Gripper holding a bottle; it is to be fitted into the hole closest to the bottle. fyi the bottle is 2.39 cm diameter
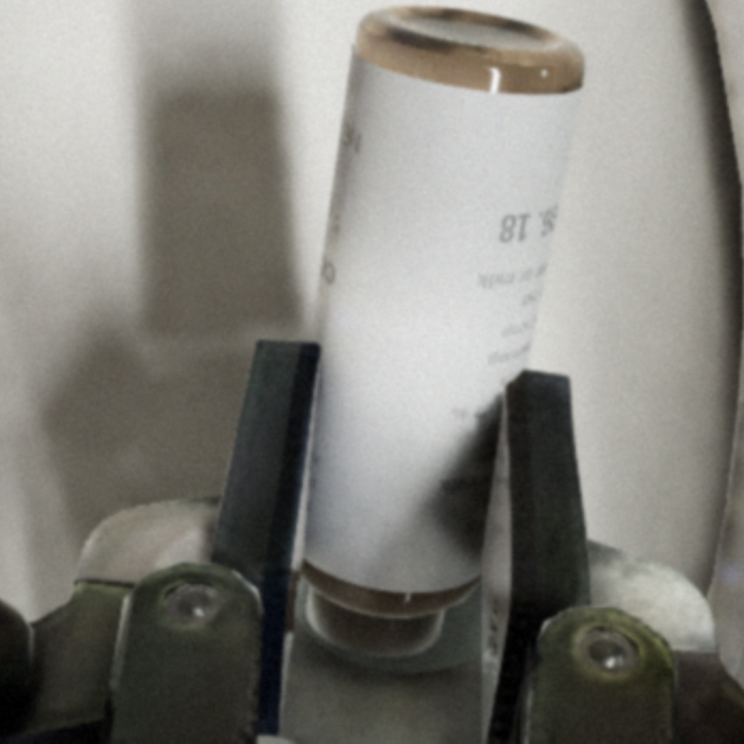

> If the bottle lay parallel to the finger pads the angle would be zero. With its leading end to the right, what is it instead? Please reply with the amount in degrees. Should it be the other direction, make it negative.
-3
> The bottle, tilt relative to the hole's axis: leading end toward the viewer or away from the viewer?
Toward
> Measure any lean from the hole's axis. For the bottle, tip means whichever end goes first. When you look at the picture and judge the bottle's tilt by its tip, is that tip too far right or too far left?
The tip is too far left.
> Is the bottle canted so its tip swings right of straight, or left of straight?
Left
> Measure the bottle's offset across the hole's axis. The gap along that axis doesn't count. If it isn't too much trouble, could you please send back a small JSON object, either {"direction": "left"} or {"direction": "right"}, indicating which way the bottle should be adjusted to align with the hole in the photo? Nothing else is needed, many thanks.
{"direction": "right"}
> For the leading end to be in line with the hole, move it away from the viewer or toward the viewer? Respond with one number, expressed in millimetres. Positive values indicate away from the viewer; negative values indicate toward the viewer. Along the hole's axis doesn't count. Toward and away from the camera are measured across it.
5.4
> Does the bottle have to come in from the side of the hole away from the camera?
No
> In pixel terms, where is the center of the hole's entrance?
[396, 605]
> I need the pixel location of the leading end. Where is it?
[373, 618]
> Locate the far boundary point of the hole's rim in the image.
[403, 547]
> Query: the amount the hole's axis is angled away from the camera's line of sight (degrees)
53
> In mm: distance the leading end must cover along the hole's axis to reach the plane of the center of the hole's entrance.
1.9 mm
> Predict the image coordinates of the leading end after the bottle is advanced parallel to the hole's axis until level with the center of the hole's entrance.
[371, 630]
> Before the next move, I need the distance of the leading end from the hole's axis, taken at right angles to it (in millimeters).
6.0
